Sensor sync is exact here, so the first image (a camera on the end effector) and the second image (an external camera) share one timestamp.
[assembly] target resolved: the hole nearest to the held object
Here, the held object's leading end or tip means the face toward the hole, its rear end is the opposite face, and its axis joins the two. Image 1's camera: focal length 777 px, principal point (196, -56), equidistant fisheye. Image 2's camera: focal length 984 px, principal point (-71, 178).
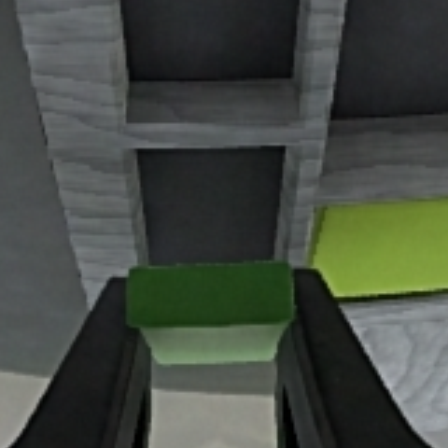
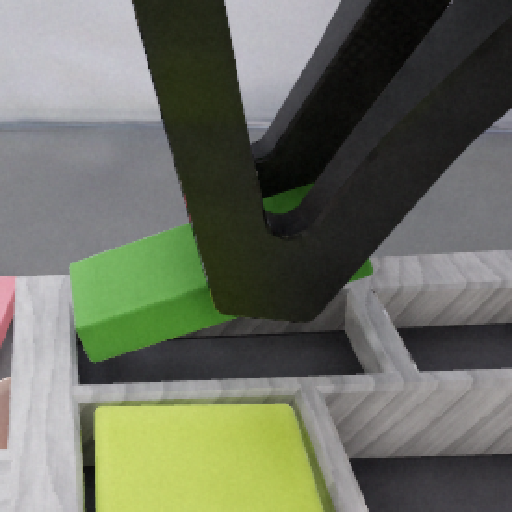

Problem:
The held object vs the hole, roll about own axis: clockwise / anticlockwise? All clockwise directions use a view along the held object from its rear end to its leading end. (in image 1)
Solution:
Anticlockwise
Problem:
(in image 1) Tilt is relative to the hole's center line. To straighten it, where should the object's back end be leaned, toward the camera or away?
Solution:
It should be leaned toward the camera.
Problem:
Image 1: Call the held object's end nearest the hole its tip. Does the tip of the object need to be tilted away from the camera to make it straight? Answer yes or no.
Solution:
yes
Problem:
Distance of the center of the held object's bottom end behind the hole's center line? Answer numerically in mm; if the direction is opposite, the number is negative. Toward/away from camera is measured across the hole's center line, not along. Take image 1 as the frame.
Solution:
-0.1
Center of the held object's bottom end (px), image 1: (212, 296)
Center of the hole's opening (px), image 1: (212, 246)
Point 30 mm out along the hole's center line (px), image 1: (218, 436)
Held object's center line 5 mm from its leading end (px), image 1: (213, 330)
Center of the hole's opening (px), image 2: (216, 334)
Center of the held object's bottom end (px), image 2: (217, 287)
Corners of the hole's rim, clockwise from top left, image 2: (71, 303), (348, 290), (388, 371), (74, 382)
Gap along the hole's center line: 8.7 mm
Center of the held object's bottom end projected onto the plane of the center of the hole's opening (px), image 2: (217, 333)
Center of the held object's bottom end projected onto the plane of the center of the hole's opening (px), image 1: (210, 245)
